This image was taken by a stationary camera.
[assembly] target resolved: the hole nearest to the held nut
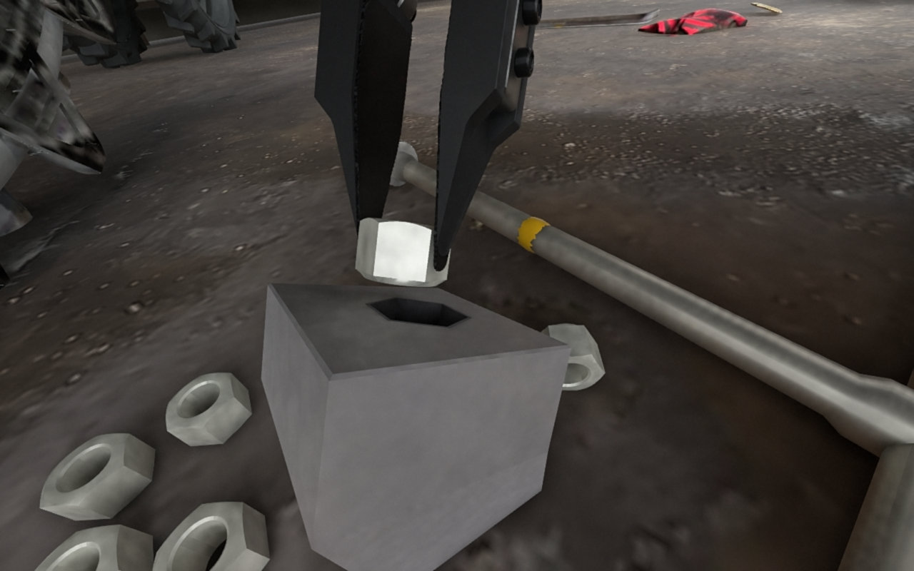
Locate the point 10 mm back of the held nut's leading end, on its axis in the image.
x=405, y=240
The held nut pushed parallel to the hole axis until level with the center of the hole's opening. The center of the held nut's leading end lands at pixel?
x=398, y=301
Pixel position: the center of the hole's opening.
x=419, y=310
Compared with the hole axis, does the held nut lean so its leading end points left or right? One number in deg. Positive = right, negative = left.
1
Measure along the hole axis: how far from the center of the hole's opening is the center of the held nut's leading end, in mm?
5.5 mm
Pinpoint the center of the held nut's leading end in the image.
x=400, y=280
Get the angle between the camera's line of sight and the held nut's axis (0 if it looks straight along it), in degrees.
83
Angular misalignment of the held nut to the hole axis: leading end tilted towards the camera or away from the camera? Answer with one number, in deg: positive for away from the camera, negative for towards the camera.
-3
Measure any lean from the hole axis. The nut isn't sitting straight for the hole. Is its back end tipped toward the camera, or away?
Away
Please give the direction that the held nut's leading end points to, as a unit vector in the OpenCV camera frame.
[-0.13, 0.98, 0.12]
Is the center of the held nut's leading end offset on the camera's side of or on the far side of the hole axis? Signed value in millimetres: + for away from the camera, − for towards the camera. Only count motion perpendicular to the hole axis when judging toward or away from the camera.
6.3
